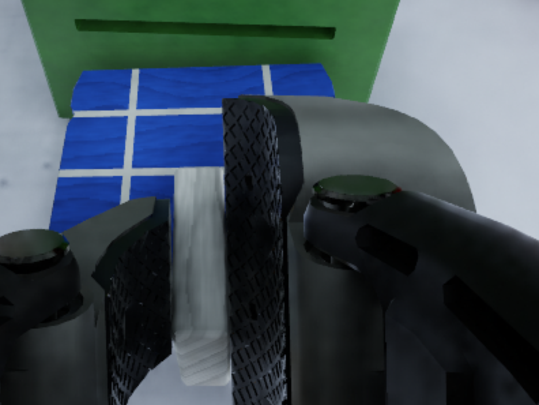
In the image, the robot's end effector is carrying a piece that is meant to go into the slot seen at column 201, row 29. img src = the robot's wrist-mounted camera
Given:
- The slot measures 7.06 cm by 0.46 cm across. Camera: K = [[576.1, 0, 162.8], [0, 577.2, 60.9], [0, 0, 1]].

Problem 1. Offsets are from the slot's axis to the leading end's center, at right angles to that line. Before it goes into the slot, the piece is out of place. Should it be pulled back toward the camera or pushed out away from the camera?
Pulled back

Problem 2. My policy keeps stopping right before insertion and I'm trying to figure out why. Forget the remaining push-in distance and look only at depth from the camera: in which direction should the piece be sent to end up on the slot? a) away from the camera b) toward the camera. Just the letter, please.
b

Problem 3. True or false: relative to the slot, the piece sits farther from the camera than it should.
True

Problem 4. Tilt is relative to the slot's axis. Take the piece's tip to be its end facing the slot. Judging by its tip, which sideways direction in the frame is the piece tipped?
Left

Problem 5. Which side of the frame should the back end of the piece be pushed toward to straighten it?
Left

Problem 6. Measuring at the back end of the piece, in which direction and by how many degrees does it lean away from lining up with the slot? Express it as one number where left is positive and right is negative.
-5°
